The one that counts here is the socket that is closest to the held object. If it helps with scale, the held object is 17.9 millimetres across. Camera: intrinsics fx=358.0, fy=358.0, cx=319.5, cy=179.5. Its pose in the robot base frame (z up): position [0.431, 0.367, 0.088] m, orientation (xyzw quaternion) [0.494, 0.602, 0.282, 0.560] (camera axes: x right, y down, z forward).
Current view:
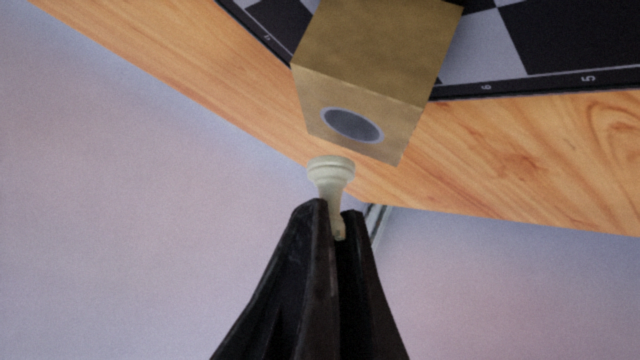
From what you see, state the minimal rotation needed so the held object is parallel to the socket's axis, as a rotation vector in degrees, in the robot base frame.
[22, 4, 0]
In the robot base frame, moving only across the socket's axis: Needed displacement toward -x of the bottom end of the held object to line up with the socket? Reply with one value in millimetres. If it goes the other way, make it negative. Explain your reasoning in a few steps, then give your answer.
Move to the right ≈ 1.2 mm, along [0.20, 0.98, 0.00]
Move further from the camera ≈ -5.8 mm, along [0.98, -0.20, 0.00]
x: 1.2 × 0.2 + -5.8 × 0.98 = -5.4 mm
=> 5.4
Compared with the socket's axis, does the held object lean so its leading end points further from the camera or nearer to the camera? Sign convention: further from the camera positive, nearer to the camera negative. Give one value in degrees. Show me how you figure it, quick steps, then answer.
Leading end at [331, 164]
10 mm back along its center line: [330, 190]
If it were straight, that would be at [320, 188]
The difference has a component of 0.8 px nearer to the camera
At about 0.54 px/mm, that's 0.8 / 0.54 = 1.5 mm
Its tail end leans asin(1.5 / 10) = 9° that way, so its leading end points further from the camera
=> 9
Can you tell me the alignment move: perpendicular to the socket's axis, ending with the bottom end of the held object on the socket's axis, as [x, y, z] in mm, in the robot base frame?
[-5.5, 2.3, 0.0]
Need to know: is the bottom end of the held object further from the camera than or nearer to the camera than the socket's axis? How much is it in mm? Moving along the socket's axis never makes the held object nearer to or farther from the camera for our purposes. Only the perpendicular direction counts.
5.8 mm further
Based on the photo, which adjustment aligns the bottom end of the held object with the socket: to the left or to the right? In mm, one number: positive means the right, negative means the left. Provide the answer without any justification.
1.2
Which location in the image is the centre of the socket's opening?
[351, 126]
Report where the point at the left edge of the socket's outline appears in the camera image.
[324, 114]
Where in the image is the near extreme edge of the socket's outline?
[356, 115]
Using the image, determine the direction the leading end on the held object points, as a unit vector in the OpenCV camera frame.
[0.04, -0.94, 0.34]
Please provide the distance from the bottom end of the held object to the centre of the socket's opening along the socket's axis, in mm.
14.5
